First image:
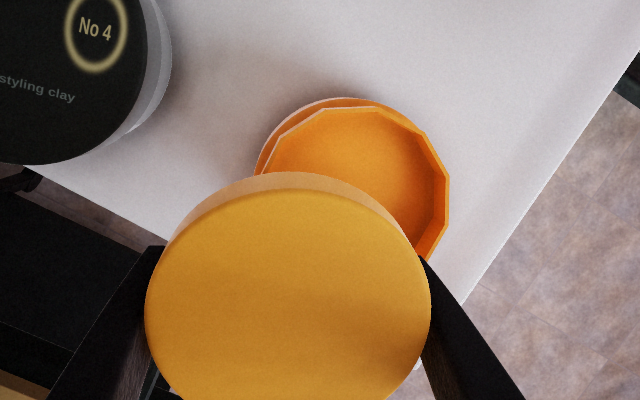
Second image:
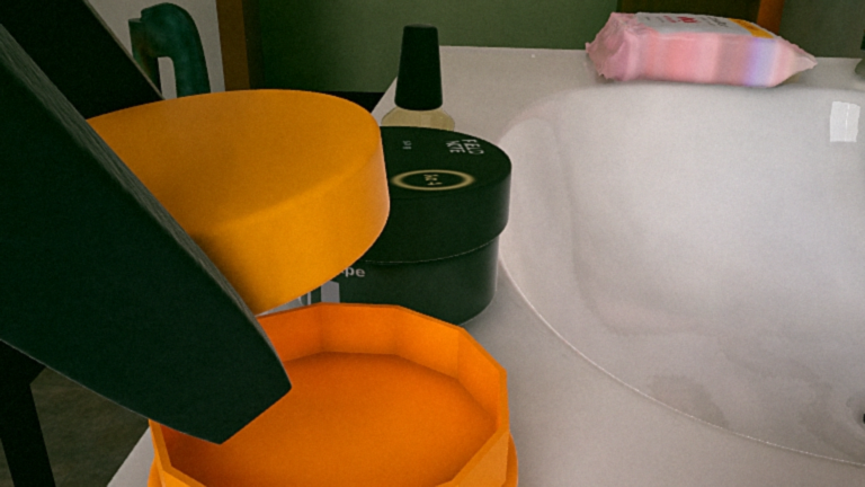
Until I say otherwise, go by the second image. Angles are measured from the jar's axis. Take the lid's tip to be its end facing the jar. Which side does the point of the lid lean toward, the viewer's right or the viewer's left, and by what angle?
The viewer's right, 7°
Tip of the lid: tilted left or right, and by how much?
Right by 7°
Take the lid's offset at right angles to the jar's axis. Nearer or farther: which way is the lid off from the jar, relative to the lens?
Farther
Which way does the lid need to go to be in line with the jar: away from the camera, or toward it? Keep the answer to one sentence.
It needs to go toward the camera.
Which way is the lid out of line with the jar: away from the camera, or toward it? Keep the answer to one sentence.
It is out of line away from the camera.
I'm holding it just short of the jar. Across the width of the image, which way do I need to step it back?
To the right.
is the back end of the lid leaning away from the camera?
no
